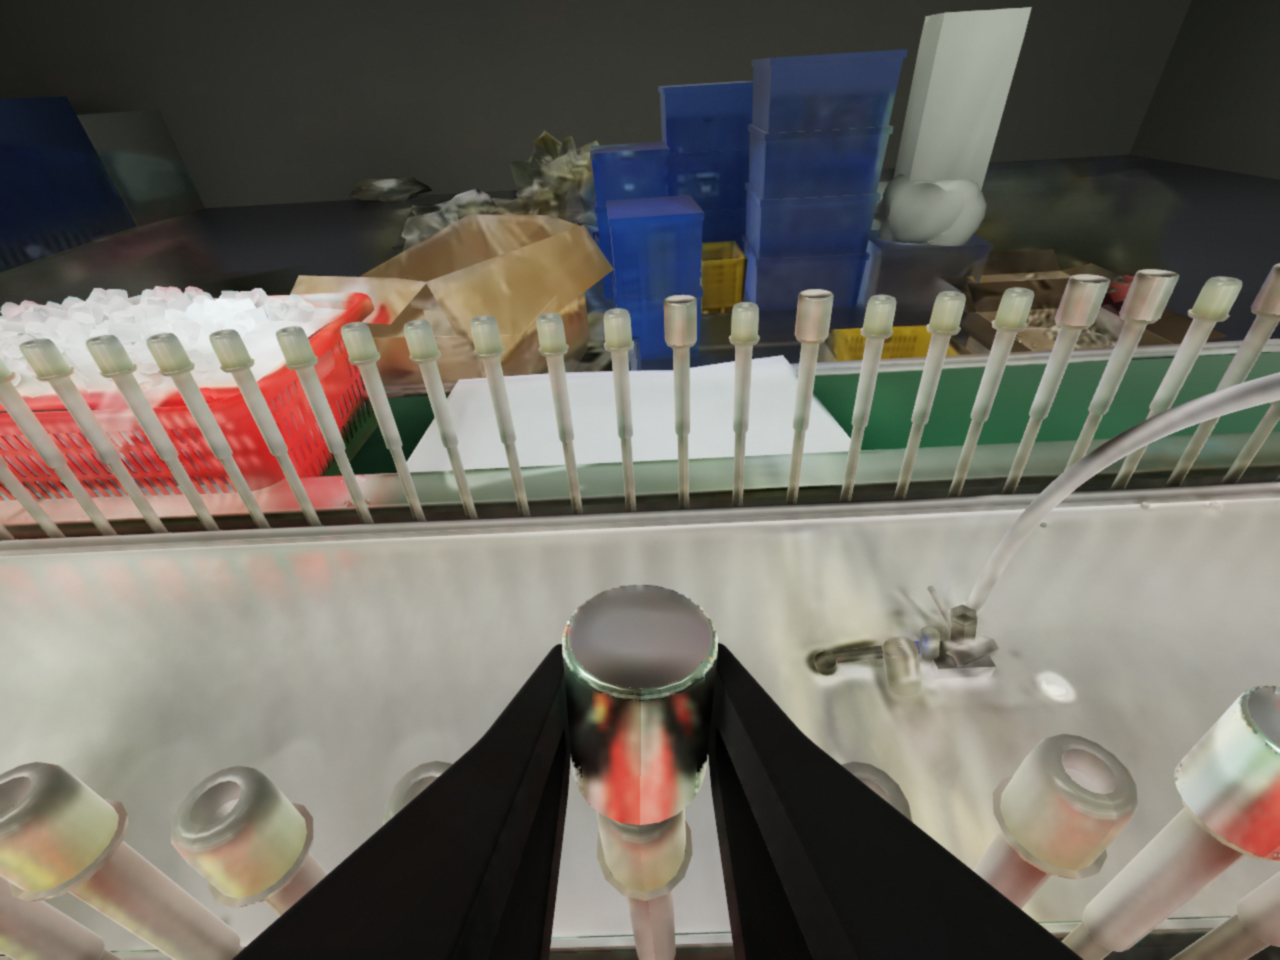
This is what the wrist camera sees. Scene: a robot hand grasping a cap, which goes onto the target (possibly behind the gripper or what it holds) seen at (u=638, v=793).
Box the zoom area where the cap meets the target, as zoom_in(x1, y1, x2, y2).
zoom_in(420, 530, 850, 960)
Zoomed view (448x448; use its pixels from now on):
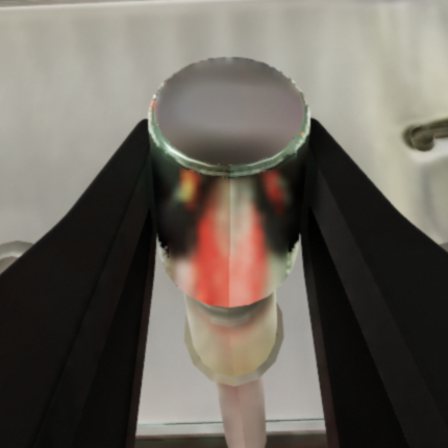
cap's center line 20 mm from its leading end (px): (228, 159)

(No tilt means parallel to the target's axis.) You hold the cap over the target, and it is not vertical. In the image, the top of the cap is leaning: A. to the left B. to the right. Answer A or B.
B

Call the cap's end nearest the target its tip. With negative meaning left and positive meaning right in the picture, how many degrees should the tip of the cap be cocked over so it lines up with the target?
4°
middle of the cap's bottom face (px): (228, 236)
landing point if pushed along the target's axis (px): (234, 302)

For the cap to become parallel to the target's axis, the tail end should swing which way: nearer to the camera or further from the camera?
nearer

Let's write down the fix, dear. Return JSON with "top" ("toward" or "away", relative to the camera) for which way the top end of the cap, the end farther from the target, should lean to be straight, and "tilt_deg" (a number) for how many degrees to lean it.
{"top": "toward", "tilt_deg": 7}
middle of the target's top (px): (227, 274)

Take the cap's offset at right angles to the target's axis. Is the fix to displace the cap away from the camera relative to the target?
Yes

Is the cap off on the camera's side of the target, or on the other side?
the camera's side
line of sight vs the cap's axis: 35°
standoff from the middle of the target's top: 27.4 mm
